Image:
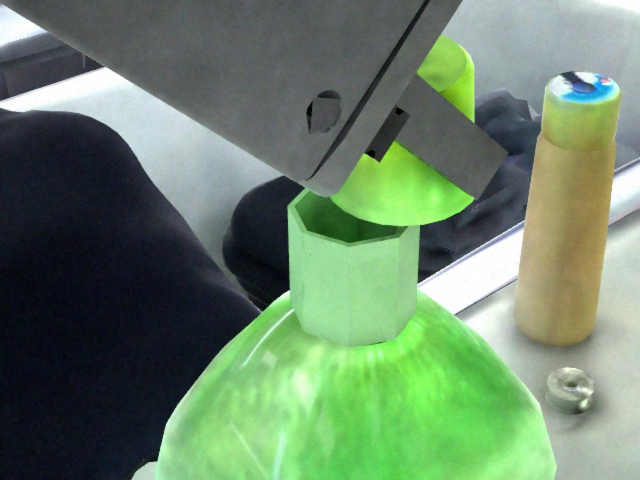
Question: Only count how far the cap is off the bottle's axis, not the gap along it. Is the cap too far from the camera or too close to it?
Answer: Too far from the camera, by 5.7 mm.
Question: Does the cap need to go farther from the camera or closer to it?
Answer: Closer to the camera, by 5.7 mm.
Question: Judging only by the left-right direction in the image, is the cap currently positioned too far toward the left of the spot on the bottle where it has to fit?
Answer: No
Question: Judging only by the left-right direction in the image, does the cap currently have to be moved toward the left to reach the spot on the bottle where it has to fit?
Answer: Yes
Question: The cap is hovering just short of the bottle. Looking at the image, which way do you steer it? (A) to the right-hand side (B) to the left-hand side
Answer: B
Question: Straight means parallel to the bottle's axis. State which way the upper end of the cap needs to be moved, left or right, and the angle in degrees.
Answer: Right, 4 degrees
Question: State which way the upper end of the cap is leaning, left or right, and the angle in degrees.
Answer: Left, 4 degrees
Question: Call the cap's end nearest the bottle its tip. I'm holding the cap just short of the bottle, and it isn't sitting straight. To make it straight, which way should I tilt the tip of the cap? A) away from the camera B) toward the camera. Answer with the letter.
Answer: B
